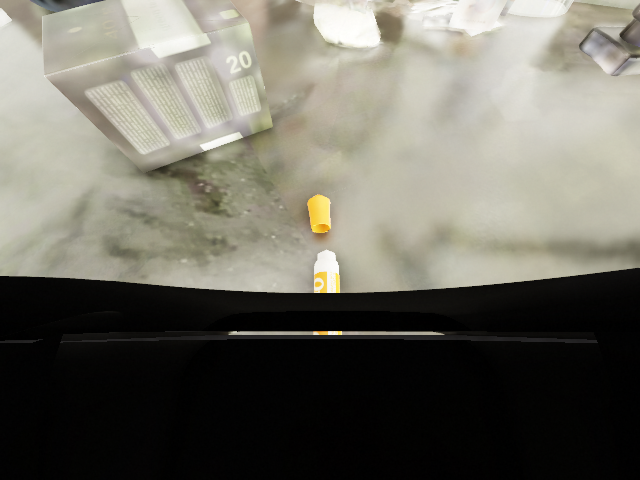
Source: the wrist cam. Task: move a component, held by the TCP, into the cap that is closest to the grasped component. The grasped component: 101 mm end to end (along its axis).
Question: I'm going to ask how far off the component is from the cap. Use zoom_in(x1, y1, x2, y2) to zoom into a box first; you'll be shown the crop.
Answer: zoom_in(260, 180, 370, 290)
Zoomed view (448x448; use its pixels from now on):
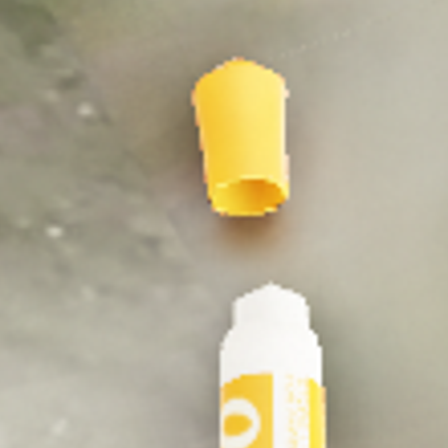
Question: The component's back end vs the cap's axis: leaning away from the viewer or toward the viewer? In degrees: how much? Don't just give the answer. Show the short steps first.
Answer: If it were straight, the component would be seen about 67° from end-on
It's seen about 62° from end-on
Its back end leans 67 - 62 = 5° toward the viewer, so its leading end points away from the viewer
So: toward, 5 degrees
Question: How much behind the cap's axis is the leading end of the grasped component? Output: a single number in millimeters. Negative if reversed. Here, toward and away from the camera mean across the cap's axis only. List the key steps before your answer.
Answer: Leading end at (270, 285), cap at (248, 196)
Gap along the axis ≈ 19.6 mm
Pushed straight in, it lands at (261, 188)
Its miss has a component of 7.5 px toward the viewer
Scale that way ≈ 2.6 px/mm
Offset = 7.5 / 2.6 = 2.9 mm
So: -2.9
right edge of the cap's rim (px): (284, 193)
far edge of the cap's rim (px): (249, 213)
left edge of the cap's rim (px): (212, 200)
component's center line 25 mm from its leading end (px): (272, 421)
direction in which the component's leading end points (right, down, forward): [0.00, -0.86, 0.50]
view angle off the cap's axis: 61 degrees
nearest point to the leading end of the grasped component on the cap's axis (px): (256, 292)
